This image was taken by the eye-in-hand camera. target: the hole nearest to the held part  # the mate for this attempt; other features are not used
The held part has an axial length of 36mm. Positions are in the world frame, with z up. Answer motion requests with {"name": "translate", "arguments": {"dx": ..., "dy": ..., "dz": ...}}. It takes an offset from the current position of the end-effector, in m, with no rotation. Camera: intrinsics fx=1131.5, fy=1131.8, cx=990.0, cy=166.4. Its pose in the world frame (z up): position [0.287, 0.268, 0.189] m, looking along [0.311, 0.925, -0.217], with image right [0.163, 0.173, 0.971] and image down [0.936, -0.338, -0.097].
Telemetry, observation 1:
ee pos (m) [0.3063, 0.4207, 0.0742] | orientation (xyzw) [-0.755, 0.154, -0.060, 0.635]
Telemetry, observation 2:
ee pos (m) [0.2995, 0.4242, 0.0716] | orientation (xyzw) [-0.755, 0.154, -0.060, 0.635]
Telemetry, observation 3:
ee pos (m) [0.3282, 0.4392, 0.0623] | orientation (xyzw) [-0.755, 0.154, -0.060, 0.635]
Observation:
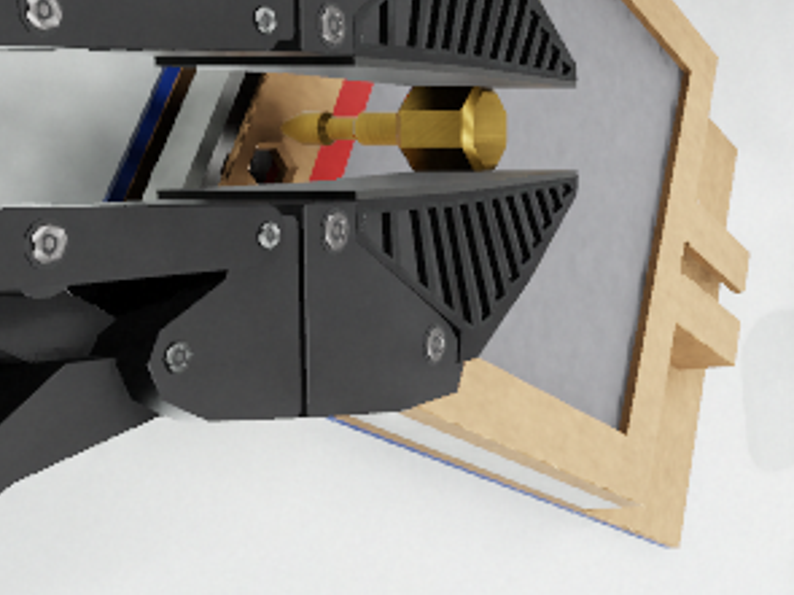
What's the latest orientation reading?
[-0.755, 0.154, -0.060, 0.635]
